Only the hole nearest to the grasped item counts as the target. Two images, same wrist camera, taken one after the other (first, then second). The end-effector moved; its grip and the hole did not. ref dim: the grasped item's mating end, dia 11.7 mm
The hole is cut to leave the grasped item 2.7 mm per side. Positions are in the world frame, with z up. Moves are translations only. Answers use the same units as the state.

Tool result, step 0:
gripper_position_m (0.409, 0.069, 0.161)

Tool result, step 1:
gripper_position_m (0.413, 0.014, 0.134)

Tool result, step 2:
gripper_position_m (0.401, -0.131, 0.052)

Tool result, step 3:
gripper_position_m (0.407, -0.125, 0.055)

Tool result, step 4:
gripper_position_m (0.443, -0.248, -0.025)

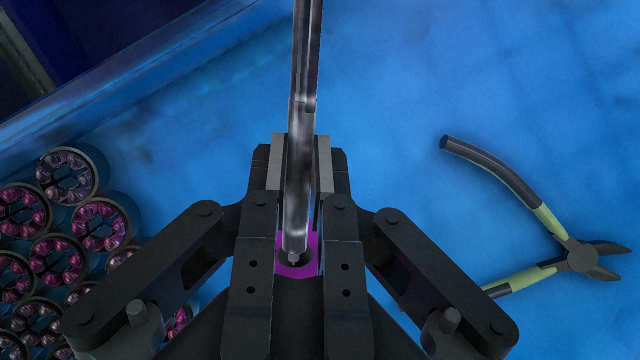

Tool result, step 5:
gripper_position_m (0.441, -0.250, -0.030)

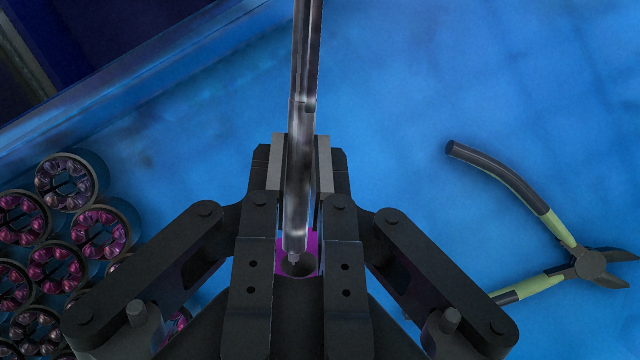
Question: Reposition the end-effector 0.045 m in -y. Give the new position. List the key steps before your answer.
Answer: Now at (0.441, -0.250, -0.030)
Move by (0.000, -0.045, 0.000)
x: 0.441 + 0.000 = 0.441
y: -0.250 - 0.045 = -0.295
z: -0.030 + 0.000 = -0.030
=> (0.441, -0.295, -0.030)
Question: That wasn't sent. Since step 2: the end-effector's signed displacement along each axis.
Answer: (0.040, -0.119, -0.082)
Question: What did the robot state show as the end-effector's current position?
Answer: (0.441, -0.250, -0.030)
